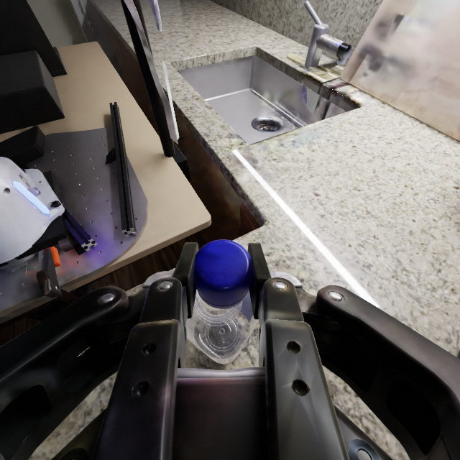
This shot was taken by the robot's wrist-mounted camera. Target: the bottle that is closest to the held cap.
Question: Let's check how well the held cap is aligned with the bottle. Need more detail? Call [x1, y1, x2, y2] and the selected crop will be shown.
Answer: [180, 230, 280, 330]
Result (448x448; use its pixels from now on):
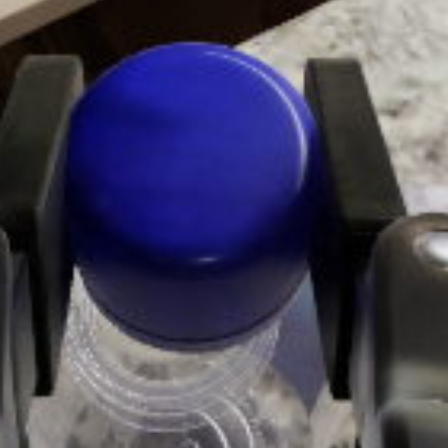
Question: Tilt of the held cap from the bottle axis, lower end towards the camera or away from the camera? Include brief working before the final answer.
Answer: Lower end at (194,234)
20 mm back along its center line: (190,154)
If it were straight, that would be at (191,171)
The difference has a component of 17.5 px away from the camera
At about 8.27 px/mm, that's 17.5 / 8.27 = 2.1 mm
Its top leans asin(2.1 / 20) = 6° that way, so its lower end points towards the camera
Answer: Towards
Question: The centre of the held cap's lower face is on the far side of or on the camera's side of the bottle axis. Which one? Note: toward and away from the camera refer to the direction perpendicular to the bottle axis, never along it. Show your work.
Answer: Lower end at (194,234), bottle at (160,254)
Gap along the axis ≈ 8.1 mm
Pushed straight on, it lands at (195,255)
Its miss has a component of 5.5 px towards the camera
Scale that way ≈ 7.2 px/mm
Offset = 5.5 / 7.2 = 0.8 mm
Answer: Camera's side
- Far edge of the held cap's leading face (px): (183,133)
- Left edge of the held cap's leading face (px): (75,248)
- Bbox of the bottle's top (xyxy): [67, 167, 253, 351]
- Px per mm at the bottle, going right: 7.3
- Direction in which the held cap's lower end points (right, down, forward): [0.00, 0.64, 0.77]
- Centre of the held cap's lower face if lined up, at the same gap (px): (157,233)
